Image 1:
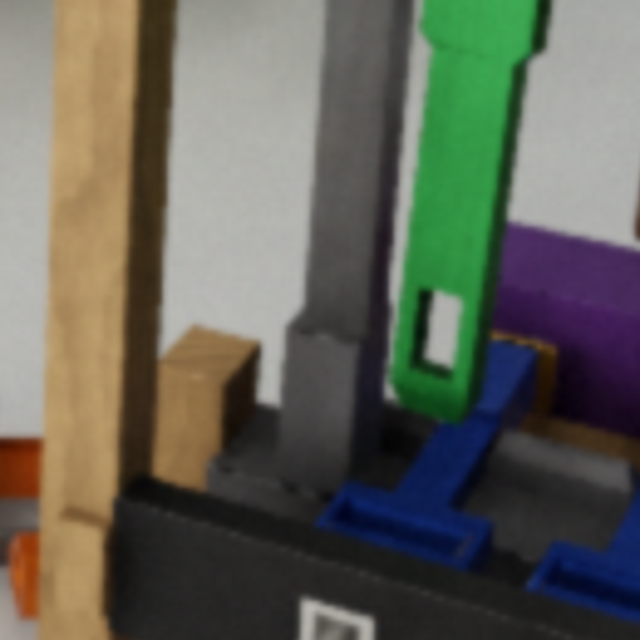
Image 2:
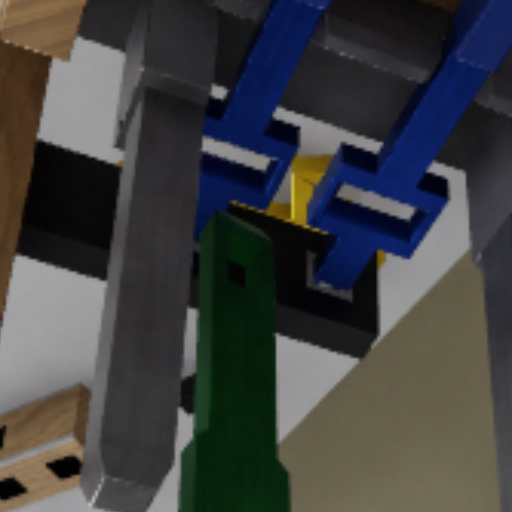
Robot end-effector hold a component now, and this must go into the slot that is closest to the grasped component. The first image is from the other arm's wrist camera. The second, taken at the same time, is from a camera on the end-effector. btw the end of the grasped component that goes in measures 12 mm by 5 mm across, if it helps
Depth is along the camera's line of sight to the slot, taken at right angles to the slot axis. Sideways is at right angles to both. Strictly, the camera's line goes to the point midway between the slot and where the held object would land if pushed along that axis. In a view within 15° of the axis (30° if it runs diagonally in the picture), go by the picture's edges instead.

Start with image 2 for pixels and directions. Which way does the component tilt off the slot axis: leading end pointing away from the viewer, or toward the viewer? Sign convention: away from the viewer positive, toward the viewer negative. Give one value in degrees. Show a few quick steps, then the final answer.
Leading end at [237, 223]
50 mm back along its center line: [235, 428]
If it were straight, that would be at [222, 450]
The difference has a component of 21.5 px toward the viewer
At about 4.27 px/mm, that's 21.5 / 4.27 = 5.0 mm
Its tail end leans asin(5.0 / 50) = 6° that way, so its leading end points away from the viewer
=> +6

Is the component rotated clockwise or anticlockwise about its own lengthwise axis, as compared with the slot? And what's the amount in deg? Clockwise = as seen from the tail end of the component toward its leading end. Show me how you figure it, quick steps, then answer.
Across its leading end, its midline runs from [212, 211] to [261, 236]
Matched to the slot, that would run from [209, 215] to [264, 232]
So it's rolled about 10° clockwise
=> 10° clockwise

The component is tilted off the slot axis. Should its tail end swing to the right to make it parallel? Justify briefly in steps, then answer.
Leading end at [237, 223]
50 mm back along its center line: [235, 428]
If it were straight, that would be at [222, 450]
The difference has a component of 11.3 px to the right
At about 6.61 px/mm, that's 11.3 / 6.61 = 1.7 mm
Its tail end leans asin(1.7 / 50) = 2° that way, so its leading end points to the left
=> No

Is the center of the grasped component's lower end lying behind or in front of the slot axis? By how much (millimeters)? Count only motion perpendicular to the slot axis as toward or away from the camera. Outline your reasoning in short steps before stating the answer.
Image 2: leading end at [237, 223], slot at [226, 162]
Image 1: leading end at [431, 414], slot at [402, 525]
Let g be the gap along the axis, d the offset away from image 2's camera, and s the offset to the right in image 2
s ≈ 2.6 mm
In image 2 it looks 9.8 mm out along the axis: 0.63 g + 0.78 d - 0.01 s = 9.8
In image 1 it looks 16.5 mm out along the axis: 0.84 g - 0.54 d + 0.03 s = 16.5
Solving: g = 18.2 mm, d = -2.1 mm
=> 2.1 mm in front

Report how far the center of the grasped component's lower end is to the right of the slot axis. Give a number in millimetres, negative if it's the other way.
+2.6

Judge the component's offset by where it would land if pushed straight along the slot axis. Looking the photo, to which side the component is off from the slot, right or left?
Right
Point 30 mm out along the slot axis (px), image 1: [420, 348]
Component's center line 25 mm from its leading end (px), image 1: [453, 255]
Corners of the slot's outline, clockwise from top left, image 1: [350, 497], [471, 531], [457, 555], [334, 519]
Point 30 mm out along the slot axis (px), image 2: [218, 280]
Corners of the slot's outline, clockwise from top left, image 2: [187, 132], [279, 162], [264, 192], [174, 162]
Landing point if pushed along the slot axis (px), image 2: [241, 154]
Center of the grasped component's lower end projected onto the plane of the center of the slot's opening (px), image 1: [421, 520]

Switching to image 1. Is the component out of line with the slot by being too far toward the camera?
No
